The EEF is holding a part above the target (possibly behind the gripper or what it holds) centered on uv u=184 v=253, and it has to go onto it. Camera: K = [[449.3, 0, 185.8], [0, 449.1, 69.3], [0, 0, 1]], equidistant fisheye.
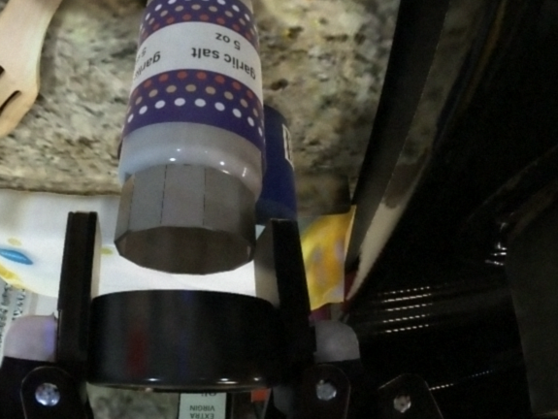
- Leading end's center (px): [180, 308]
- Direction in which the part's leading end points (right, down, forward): [-0.02, -0.73, 0.68]
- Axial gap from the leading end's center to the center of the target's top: 17.7 mm
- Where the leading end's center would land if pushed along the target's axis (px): [184, 243]

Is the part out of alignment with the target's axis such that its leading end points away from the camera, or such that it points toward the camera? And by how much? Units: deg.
1° toward

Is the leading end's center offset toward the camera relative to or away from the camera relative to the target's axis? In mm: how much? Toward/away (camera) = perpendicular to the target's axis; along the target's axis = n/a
6.9 mm toward

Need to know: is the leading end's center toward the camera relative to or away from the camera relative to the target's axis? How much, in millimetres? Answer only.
6.9 mm toward

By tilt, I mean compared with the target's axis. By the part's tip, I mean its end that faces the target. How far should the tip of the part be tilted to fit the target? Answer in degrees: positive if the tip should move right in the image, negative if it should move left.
+5°

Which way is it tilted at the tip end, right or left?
left
